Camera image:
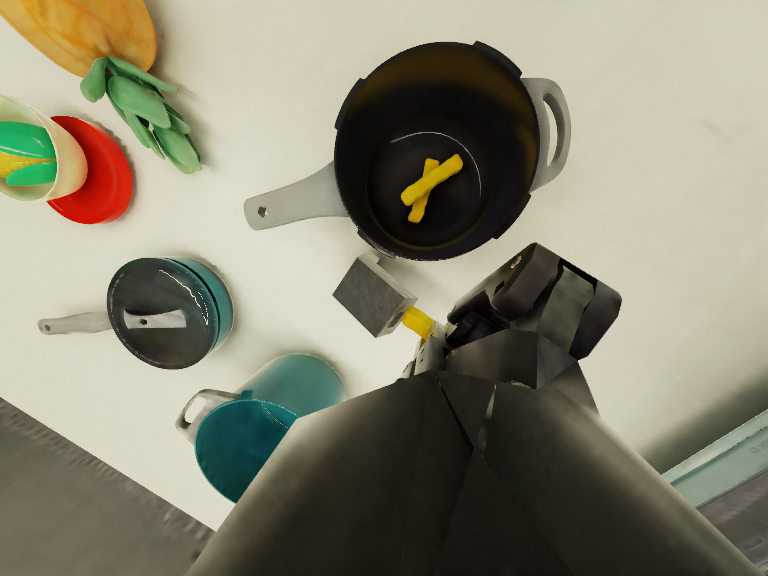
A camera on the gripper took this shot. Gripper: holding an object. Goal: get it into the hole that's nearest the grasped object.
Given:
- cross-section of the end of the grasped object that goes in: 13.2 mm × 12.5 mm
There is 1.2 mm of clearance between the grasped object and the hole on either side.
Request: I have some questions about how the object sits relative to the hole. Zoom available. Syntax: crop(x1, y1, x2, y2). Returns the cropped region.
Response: crop(360, 260, 460, 360)
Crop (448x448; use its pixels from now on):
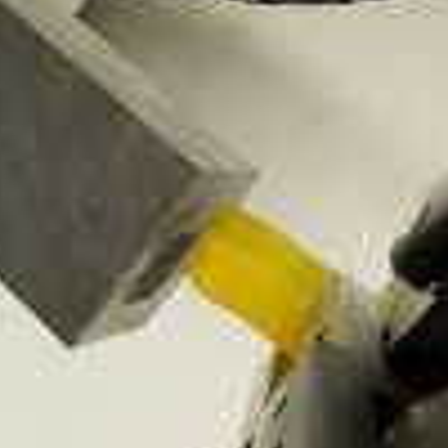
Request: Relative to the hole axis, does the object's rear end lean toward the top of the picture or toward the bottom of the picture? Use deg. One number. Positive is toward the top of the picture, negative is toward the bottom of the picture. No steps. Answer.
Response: 3.1
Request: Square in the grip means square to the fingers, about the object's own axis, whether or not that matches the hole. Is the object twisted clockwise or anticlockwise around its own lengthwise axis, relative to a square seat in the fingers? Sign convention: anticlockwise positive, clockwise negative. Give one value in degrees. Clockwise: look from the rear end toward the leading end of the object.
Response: 24.2
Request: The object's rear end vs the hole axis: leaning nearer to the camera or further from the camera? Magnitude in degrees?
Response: further, 5.5°
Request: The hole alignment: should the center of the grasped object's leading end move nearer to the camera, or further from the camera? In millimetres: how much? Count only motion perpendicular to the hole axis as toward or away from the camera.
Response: Hard to tell from this view: somewhere between 0 mm and 13 mm further. I'd look again from closer, or from another side.
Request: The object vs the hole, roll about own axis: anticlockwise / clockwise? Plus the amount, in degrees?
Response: anticlockwise, 23.7°
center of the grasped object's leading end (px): [202, 231]
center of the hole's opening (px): [161, 267]
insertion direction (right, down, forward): [-0.70, -0.61, 0.36]
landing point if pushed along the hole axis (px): [191, 221]
